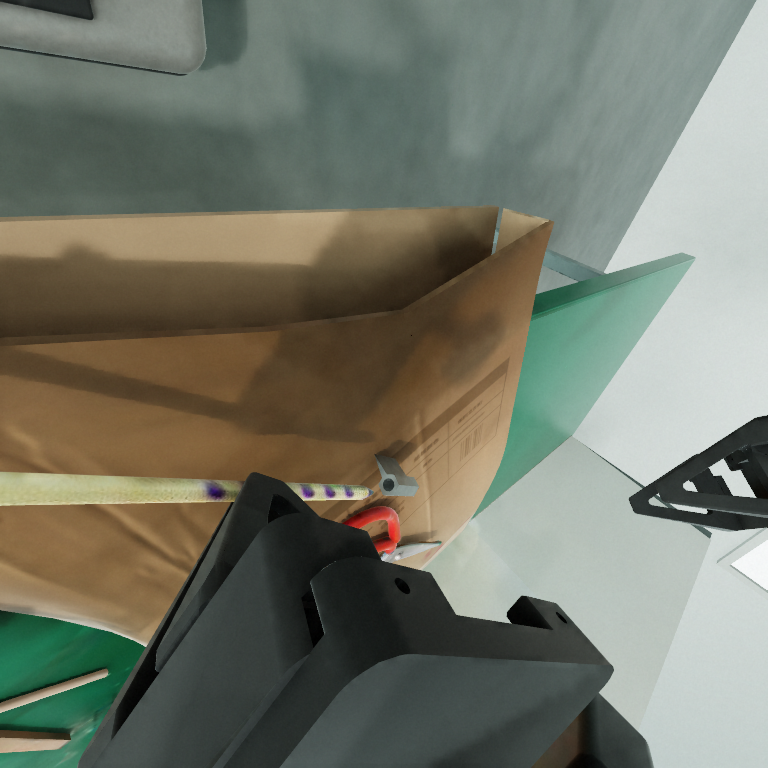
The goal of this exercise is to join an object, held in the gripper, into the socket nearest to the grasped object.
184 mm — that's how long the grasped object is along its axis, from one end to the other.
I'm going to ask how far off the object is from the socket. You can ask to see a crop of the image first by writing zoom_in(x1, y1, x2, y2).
zoom_in(340, 440, 440, 540)
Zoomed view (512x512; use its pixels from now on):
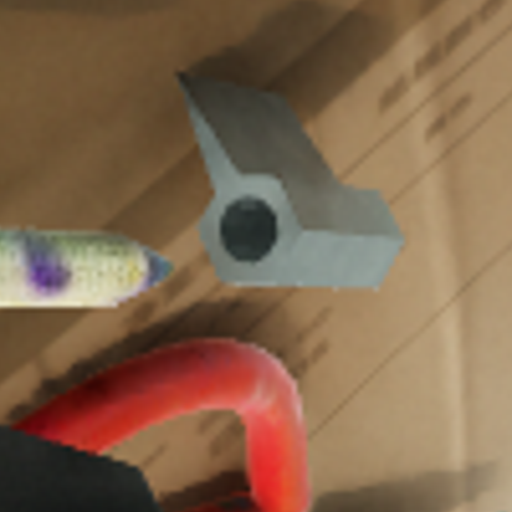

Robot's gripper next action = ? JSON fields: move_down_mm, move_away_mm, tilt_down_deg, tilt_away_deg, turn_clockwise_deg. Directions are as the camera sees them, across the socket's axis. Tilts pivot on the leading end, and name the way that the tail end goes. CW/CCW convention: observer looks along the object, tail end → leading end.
{"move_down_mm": -5.0, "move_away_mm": 4.7, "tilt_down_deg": -1, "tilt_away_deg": -3, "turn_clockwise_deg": 0}
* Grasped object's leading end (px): x=167, y=269
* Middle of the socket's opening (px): x=248, y=229
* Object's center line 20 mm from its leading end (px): x=60, y=267
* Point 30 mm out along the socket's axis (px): x=126, y=218
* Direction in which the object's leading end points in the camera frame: [0.51, 0.24, 0.83]
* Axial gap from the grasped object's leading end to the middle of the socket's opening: 28.3 mm
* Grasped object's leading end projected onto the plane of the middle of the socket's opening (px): x=280, y=274
